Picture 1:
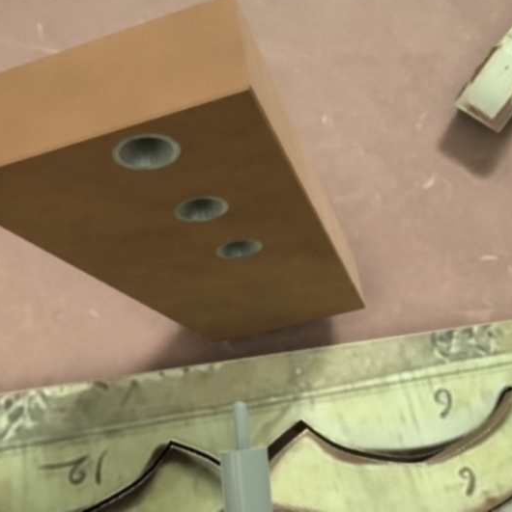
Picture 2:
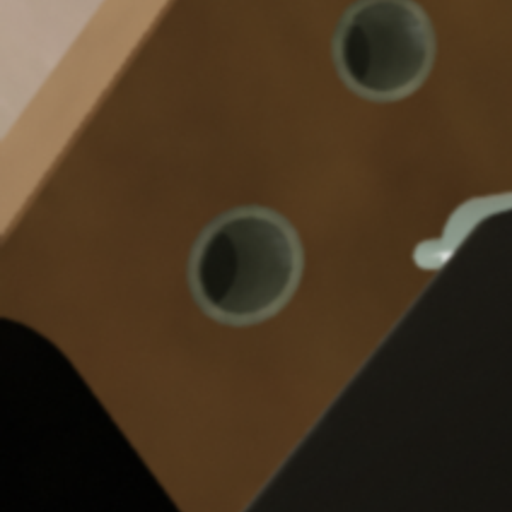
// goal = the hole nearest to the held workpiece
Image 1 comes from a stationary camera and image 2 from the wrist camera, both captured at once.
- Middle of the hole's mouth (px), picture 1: (200, 209)
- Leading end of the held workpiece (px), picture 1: (239, 401)
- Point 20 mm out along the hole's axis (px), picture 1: (215, 316)
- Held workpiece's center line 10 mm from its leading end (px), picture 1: (244, 469)
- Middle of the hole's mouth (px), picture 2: (246, 265)
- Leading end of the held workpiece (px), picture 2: (419, 256)
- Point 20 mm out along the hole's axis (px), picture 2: (359, 260)
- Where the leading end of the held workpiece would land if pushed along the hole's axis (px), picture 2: (214, 265)
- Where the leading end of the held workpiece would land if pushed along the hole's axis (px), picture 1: (210, 203)

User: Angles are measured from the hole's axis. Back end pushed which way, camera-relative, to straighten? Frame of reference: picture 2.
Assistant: Toward the camera.

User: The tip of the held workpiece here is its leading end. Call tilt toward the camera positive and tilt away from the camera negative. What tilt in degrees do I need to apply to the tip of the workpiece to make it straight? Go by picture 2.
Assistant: -8.9°

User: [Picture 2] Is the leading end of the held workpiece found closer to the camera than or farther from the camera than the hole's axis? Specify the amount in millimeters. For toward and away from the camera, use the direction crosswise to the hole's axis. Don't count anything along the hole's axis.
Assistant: Closer, 2.7 mm
